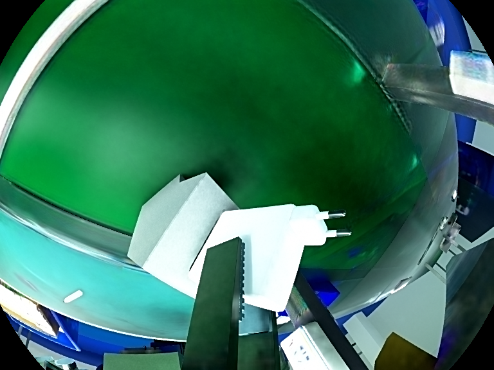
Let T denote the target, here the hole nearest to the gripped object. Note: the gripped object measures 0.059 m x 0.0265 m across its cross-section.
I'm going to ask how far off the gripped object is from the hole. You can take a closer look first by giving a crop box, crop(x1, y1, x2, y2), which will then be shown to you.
crop(120, 70, 420, 370)
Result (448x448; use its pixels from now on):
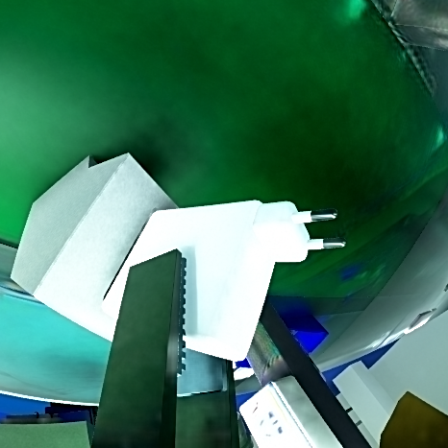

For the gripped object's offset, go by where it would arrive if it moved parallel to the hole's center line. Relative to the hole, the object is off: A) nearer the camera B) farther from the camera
A

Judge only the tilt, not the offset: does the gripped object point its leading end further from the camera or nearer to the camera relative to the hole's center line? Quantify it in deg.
nearer, 1°

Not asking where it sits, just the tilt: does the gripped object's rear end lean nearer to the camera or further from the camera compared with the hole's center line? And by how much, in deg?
further, 1°

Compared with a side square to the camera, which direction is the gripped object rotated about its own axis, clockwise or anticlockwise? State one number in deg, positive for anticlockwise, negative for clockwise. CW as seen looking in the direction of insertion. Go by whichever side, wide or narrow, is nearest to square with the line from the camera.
-25

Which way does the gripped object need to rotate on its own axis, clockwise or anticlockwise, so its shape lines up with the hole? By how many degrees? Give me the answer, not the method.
anticlockwise, 1°

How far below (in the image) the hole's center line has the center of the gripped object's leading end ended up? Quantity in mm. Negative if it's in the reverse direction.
2.6

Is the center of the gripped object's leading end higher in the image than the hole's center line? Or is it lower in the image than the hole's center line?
lower

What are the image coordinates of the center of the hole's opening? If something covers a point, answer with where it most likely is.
[146, 264]

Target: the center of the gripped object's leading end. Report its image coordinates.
[143, 269]

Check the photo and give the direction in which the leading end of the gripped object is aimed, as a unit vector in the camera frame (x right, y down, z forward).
[-0.75, 0.16, 0.64]

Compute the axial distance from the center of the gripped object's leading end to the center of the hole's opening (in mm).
4.7 mm

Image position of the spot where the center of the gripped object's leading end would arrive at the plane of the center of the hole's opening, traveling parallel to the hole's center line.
[138, 268]

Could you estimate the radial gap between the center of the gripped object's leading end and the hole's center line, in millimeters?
6.2 mm
